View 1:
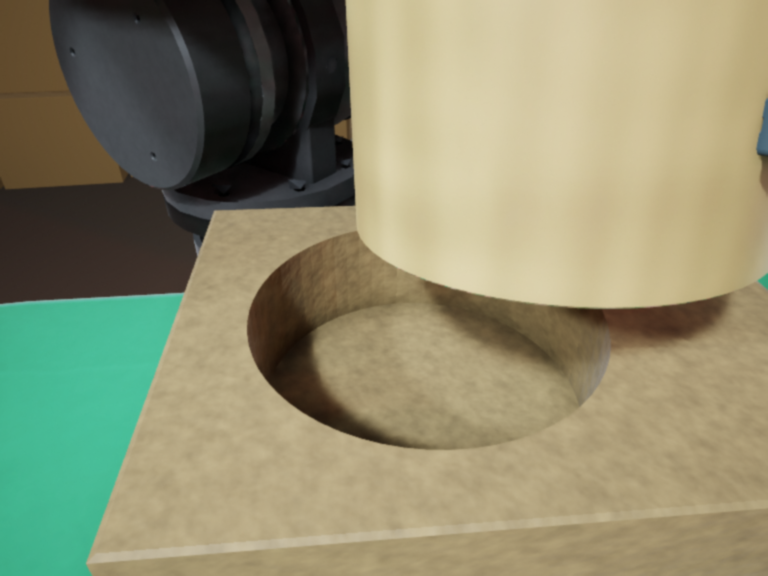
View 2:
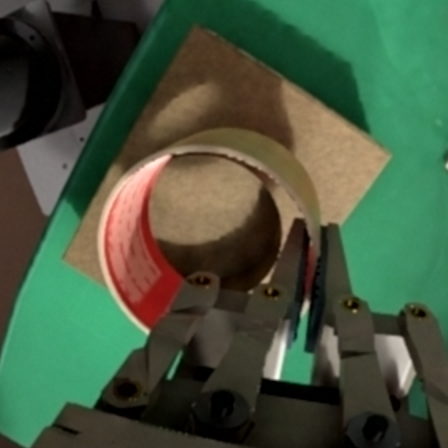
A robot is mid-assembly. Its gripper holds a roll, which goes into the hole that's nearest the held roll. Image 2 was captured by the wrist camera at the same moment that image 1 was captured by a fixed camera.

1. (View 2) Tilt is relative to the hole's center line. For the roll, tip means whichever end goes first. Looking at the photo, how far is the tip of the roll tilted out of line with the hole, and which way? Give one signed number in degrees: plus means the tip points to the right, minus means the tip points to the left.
8.7°
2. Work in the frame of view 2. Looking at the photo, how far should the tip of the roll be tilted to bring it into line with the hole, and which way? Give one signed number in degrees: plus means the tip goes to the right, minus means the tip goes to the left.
-8.7°
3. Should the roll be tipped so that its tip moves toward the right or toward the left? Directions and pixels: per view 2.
Its tip should move toward the left.
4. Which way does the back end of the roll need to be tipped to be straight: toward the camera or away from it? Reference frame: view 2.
The back end needs to be tipped away from the camera.
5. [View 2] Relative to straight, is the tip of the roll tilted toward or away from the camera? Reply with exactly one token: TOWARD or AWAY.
AWAY
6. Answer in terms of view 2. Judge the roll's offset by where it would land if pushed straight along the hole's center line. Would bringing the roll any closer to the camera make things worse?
Yes
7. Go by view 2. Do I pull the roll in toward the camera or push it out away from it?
Push it out away from the camera, 21 mm.
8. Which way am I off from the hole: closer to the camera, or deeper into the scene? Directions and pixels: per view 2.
Closer to the camera.
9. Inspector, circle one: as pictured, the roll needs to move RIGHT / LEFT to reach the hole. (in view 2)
Left
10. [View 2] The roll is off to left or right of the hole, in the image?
Right
